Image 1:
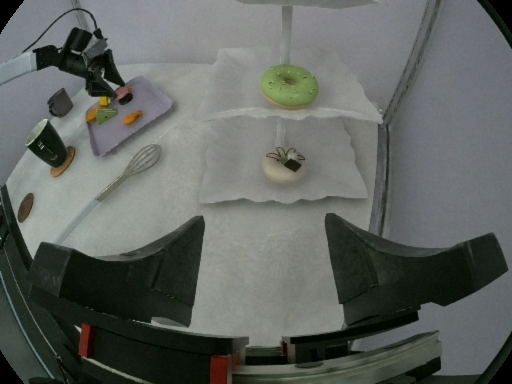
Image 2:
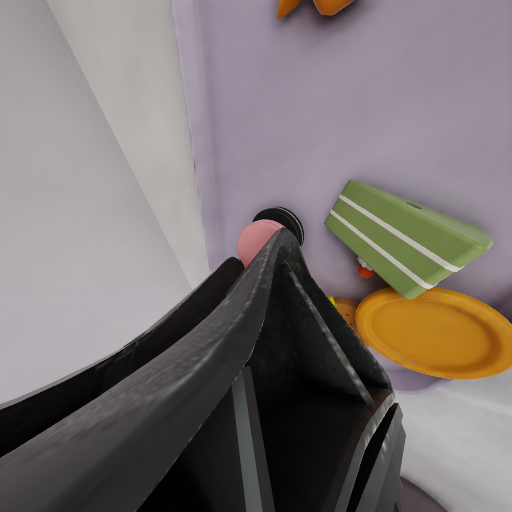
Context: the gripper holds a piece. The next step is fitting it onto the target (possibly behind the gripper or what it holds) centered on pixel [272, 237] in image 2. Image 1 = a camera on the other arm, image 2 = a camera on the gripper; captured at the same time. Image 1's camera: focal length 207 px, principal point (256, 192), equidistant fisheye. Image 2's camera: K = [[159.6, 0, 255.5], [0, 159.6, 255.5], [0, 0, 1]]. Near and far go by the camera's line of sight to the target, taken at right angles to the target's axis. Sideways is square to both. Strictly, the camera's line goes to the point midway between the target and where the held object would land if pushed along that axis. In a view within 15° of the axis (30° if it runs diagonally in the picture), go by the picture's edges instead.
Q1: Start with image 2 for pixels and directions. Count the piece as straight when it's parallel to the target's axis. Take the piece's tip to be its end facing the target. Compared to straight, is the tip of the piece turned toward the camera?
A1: No
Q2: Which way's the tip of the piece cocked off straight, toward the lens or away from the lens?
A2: Away
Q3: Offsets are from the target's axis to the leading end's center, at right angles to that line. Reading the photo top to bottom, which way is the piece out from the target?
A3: Toward the bottom
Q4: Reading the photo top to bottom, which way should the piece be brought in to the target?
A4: Toward the top
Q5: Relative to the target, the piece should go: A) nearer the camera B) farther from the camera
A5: B
